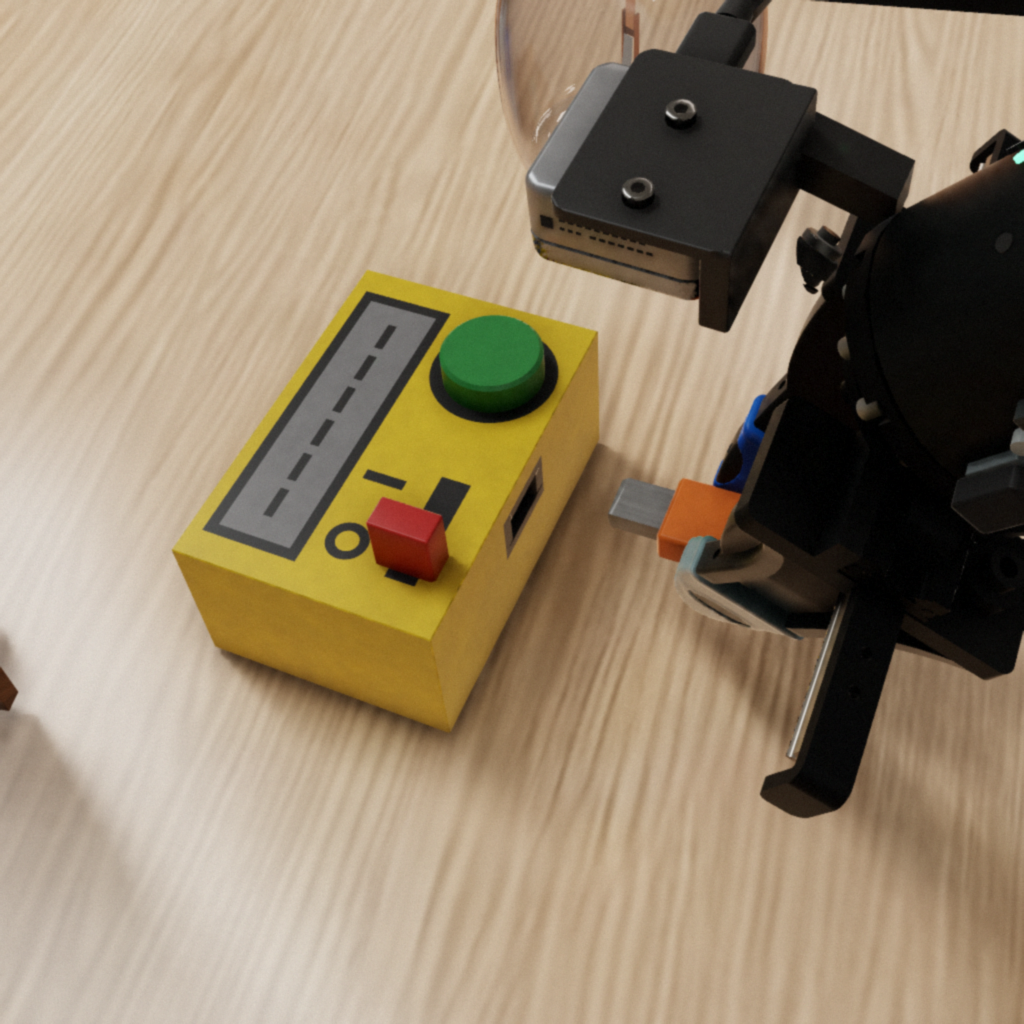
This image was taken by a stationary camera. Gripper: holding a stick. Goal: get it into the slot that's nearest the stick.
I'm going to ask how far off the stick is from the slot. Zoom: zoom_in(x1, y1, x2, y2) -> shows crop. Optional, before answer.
zoom_in(450, 280, 800, 630)
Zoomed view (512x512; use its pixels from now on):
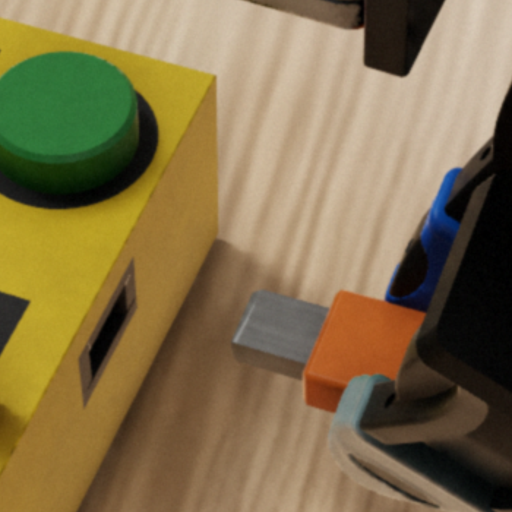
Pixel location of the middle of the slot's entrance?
(108, 332)
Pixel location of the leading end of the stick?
(241, 323)
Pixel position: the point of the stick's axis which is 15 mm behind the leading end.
(324, 346)
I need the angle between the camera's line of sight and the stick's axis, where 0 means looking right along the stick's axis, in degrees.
77
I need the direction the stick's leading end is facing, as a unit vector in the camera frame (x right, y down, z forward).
[-0.92, -0.27, 0.29]
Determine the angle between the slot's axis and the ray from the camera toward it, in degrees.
74
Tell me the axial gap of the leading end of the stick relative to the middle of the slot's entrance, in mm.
21.9
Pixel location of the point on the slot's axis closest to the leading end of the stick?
(225, 368)
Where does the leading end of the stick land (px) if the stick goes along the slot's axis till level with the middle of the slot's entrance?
(124, 287)
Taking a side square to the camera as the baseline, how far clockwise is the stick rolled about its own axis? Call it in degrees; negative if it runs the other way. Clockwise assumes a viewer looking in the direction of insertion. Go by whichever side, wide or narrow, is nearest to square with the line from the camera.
32
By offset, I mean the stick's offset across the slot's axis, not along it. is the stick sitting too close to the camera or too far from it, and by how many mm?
too far from the camera, 1.4 mm
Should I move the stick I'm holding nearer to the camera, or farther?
I should move it nearer.
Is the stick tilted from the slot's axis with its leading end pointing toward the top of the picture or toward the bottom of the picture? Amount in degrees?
1 degree down
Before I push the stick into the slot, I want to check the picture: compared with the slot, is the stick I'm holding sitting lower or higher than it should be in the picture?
higher
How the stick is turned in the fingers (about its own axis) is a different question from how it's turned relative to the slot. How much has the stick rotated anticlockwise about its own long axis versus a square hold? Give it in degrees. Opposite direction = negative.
-1
